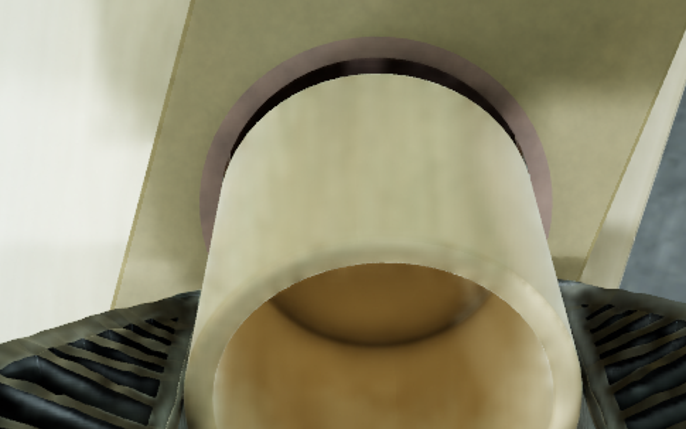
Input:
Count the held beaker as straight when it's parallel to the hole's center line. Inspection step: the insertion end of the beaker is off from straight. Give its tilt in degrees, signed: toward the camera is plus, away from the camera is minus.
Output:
8°

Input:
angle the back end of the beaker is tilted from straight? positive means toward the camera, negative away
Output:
-8°

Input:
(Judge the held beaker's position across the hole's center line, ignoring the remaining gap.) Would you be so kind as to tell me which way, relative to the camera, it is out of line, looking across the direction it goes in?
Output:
Toward the camera

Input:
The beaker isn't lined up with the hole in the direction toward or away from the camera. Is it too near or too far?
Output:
Too near

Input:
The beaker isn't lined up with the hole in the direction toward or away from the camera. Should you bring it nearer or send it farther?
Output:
Farther
